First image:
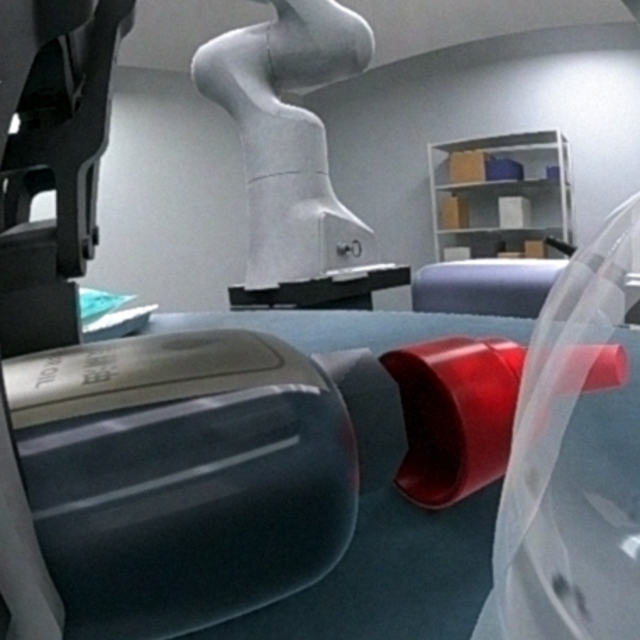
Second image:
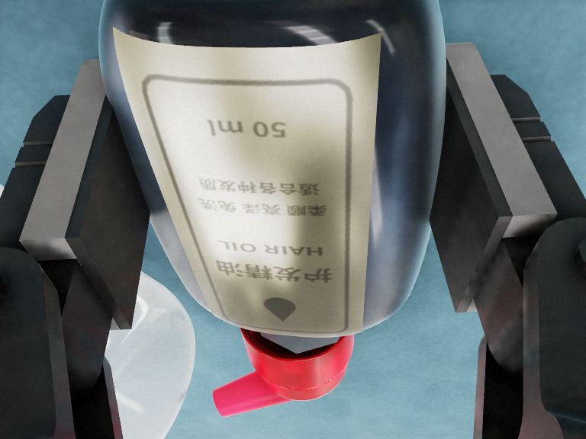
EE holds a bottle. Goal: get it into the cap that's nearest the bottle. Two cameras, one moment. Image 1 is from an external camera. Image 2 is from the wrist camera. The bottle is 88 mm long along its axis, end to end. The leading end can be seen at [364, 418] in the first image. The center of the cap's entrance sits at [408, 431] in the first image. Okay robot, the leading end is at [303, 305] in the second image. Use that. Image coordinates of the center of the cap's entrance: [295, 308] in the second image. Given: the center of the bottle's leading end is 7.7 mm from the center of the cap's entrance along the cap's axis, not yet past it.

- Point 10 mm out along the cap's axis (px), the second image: [292, 286]
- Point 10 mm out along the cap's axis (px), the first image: [364, 448]
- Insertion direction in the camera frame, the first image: [0.80, -0.25, 0.55]
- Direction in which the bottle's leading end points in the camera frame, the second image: [0.07, 0.62, 0.78]

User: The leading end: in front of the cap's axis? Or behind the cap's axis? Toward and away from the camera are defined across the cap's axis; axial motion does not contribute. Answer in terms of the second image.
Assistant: In front

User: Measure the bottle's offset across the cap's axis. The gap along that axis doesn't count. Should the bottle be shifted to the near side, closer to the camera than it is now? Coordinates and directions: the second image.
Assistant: No
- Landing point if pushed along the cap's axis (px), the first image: [398, 407]
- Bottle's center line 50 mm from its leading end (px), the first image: [74, 478]
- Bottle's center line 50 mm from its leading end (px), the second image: [286, 168]

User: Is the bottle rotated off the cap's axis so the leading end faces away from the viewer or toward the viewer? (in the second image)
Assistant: Away

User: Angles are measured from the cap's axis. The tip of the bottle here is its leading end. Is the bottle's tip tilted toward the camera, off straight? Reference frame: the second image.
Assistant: No.

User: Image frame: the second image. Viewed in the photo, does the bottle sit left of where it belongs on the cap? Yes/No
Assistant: No

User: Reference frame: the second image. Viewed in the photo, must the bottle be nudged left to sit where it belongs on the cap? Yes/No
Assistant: Yes
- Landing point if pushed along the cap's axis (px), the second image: [305, 321]
